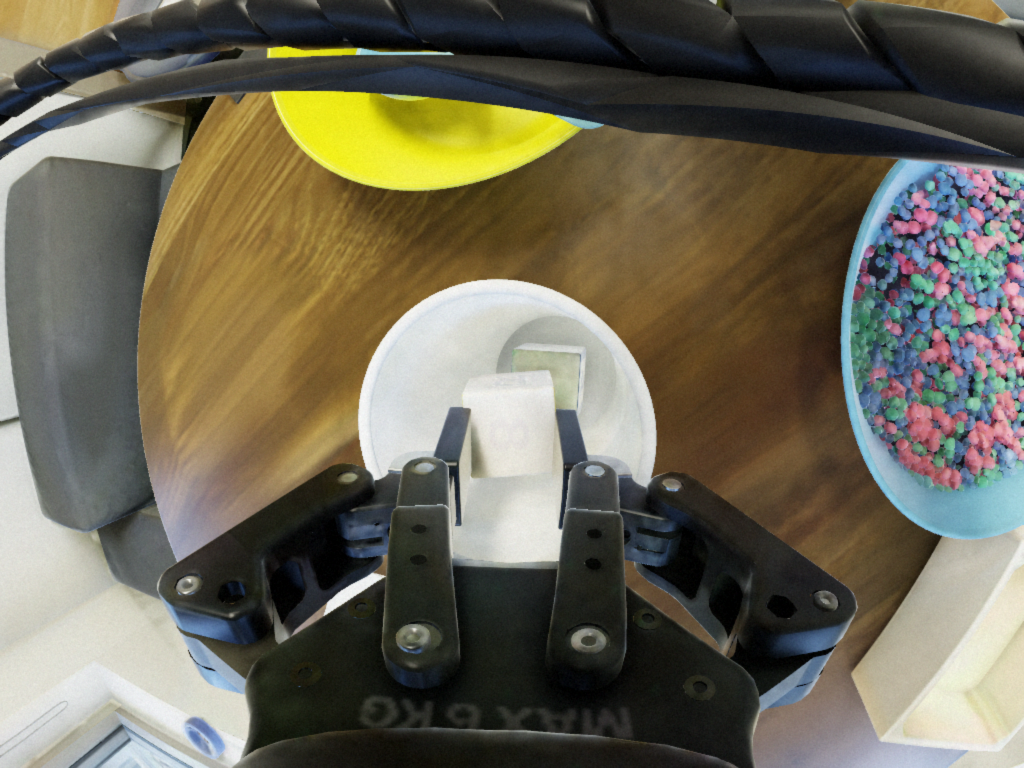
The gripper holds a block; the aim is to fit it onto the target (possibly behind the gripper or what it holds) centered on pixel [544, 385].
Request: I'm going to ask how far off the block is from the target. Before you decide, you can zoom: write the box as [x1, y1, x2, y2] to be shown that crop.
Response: [450, 300, 650, 500]
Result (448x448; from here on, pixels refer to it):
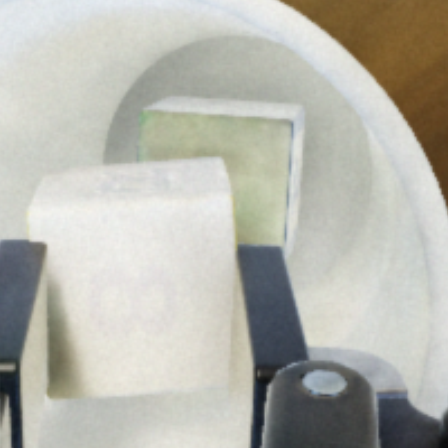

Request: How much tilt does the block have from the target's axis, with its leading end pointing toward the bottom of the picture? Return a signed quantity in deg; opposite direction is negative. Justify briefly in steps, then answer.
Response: Leading end at (140, 248)
20 mm back along its center line: (138, 284)
If it were straight, that would be at (110, 278)
The difference has a component of 4.4 px toward the bottom of the picture
At about 6.45 px/mm, that's 4.4 / 6.45 = 0.7 mm
Its tail end leans asin(0.7 / 20) = 2° that way, so its leading end points toward the top of the picture
Answer: -2

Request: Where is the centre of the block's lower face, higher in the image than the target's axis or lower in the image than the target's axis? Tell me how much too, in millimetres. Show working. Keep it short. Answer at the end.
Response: Leading end at (140, 248), target at (210, 191)
Gap along the axis ≈ 32.1 mm
Pushed straight on, it lands at (179, 209)
Its miss has a component of 18.9 px toward the bottom of the picture
Scale that way ≈ 5.11 px/mm
Offset = 18.9 / 5.11 = 3.7 mm
Answer: 3.7 mm lower

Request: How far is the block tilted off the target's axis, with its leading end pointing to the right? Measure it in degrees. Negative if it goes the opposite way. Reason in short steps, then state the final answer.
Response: Leading end at (140, 248)
20 mm back along its center line: (138, 284)
If it were straight, that would be at (110, 278)
The difference has a component of 27.6 px to the right
At about 6.51 px/mm, that's 27.6 / 6.51 = 4.2 mm
Its tail end leans asin(4.2 / 20) = 12° that way, so its leading end points to the left
Answer: -12

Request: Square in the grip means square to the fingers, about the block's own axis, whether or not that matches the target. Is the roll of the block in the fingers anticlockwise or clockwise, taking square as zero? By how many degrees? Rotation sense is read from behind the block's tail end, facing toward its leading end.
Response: 6° anticlockwise

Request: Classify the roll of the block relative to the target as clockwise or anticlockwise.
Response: anticlockwise

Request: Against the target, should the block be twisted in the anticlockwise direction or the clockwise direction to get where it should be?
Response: clockwise
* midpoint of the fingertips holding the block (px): (139, 301)
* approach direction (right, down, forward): [0.23, -0.18, 0.96]
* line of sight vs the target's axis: 15°
